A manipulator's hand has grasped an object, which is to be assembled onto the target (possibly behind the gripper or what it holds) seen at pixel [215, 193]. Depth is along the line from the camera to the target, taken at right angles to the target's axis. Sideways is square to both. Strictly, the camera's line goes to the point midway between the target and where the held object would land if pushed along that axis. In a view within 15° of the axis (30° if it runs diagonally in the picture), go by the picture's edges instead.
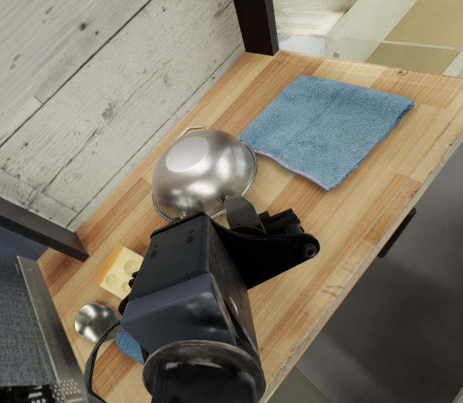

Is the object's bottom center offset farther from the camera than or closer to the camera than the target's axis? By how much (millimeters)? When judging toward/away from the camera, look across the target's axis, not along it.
2.3 mm closer
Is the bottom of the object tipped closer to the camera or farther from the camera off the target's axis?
closer
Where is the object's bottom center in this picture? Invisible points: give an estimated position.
[204, 175]
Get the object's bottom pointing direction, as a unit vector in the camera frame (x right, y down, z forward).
[0.42, 0.57, 0.70]
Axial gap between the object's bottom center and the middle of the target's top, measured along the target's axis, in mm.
34.1 mm
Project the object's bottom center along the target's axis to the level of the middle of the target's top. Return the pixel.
[216, 195]
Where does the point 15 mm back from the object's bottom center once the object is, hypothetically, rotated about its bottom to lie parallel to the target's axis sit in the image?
[197, 165]
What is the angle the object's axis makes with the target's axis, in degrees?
8
